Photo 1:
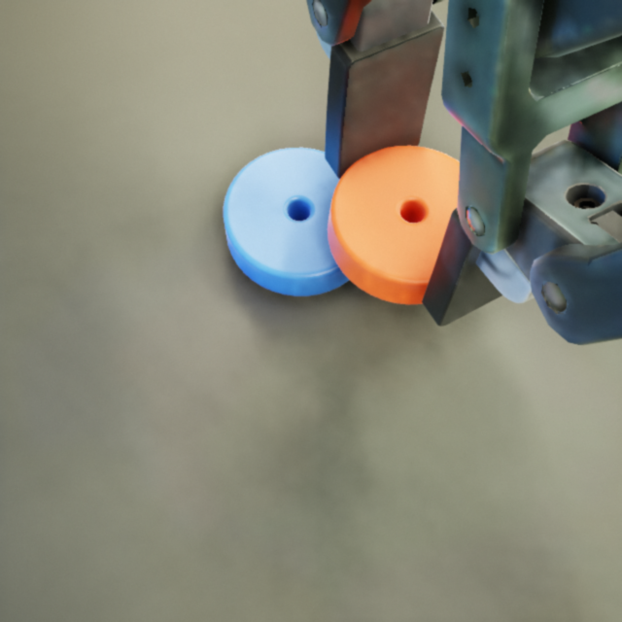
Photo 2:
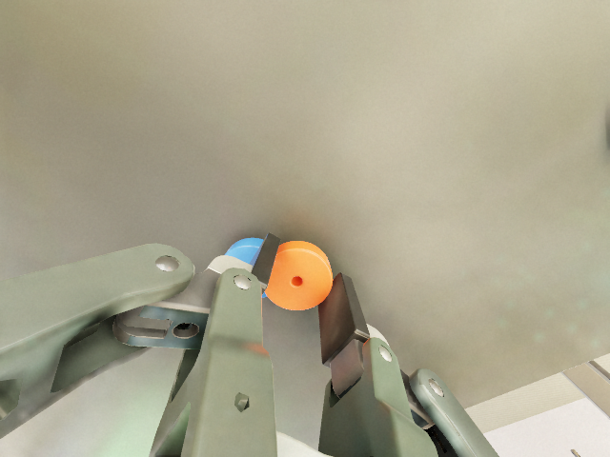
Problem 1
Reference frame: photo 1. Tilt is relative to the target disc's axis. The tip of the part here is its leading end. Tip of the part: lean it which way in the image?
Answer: Right

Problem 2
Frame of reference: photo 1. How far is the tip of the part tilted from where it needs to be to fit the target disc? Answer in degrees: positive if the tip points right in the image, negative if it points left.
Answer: -3°

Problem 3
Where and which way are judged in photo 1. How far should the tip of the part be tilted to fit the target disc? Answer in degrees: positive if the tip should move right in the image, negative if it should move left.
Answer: +3°

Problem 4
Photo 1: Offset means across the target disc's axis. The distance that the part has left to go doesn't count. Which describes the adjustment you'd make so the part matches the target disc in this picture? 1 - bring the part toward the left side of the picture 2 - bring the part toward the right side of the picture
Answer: 1

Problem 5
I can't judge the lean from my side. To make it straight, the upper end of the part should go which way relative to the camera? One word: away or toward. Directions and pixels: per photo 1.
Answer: toward

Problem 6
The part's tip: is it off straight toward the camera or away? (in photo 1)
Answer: Toward, by 2°.

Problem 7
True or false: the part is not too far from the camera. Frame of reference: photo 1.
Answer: True
